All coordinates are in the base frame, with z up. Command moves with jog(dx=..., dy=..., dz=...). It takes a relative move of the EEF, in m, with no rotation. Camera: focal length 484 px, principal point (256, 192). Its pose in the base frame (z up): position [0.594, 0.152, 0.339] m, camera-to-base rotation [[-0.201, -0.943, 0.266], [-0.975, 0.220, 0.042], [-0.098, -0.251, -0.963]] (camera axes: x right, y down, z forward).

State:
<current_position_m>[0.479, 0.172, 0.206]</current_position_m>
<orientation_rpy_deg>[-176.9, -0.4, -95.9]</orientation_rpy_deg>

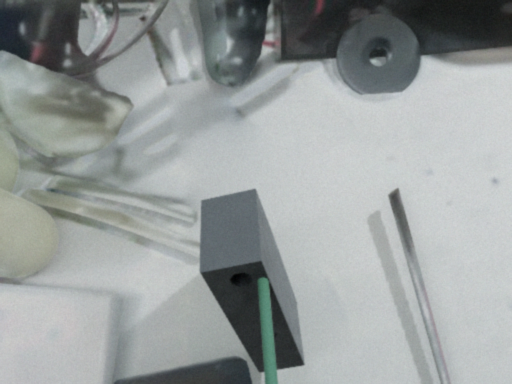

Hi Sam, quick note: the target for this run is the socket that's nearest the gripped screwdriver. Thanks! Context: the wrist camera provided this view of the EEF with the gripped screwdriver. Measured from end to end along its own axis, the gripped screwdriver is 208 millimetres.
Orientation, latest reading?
[-176.9, -0.4, -95.9]
